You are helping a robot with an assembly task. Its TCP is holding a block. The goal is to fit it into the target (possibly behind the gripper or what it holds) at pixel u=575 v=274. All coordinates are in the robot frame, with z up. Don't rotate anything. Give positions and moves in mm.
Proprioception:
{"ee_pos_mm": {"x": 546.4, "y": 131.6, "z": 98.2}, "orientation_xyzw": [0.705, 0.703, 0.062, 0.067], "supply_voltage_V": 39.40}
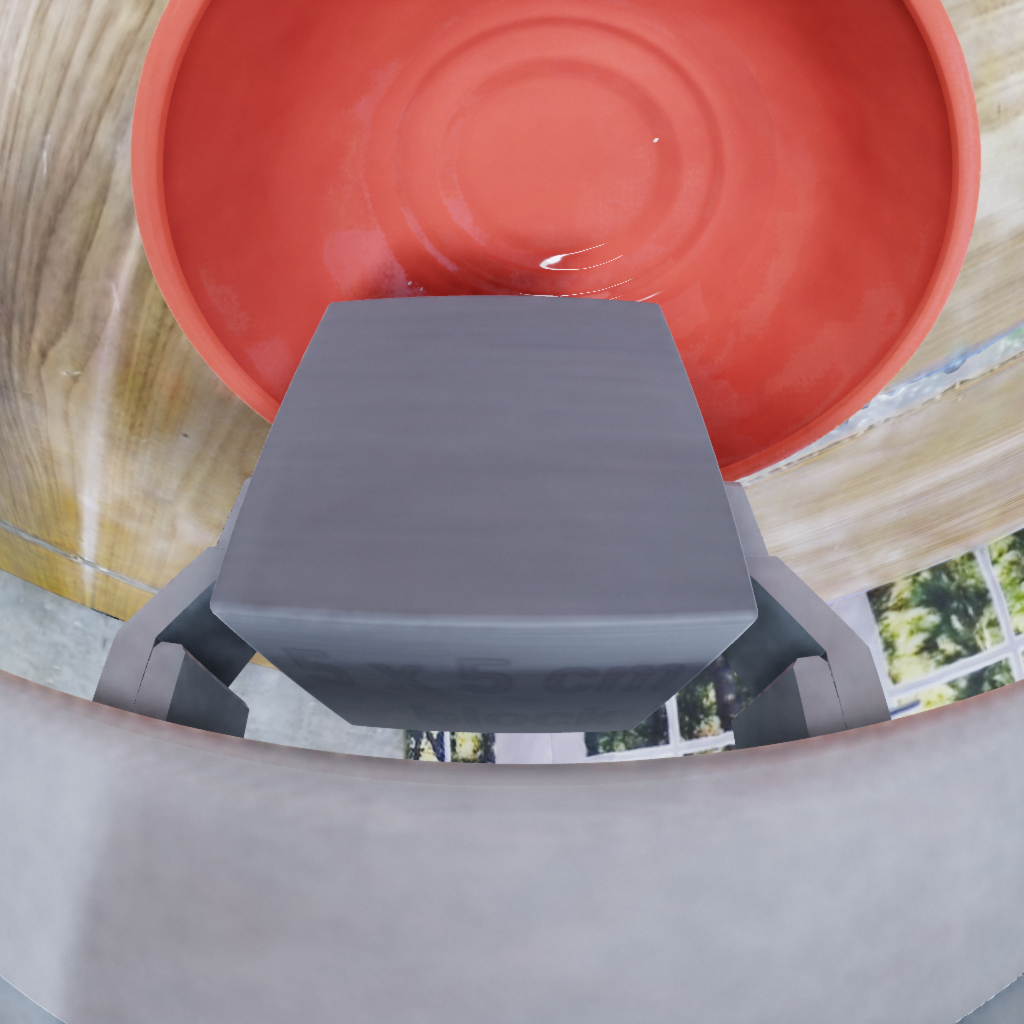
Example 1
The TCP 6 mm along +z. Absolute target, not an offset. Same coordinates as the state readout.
{"x": 546.4, "y": 131.6, "z": 104.2}
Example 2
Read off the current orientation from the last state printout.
[0.705, 0.703, 0.062, 0.067]
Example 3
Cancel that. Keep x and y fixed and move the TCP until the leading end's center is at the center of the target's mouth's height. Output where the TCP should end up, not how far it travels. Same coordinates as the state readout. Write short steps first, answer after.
Now at {"x": 546.4, "y": 131.6, "z": 98.2}
Move by {"x": 0.0, "y": 0.0, "z": -11.3}
x: 546.4 + 0.0 = 546.4
y: 131.6 + 0.0 = 131.6
z: 98.2 - 11.3 = 86.9
Answer: {"x": 546.4, "y": 131.6, "z": 86.9}
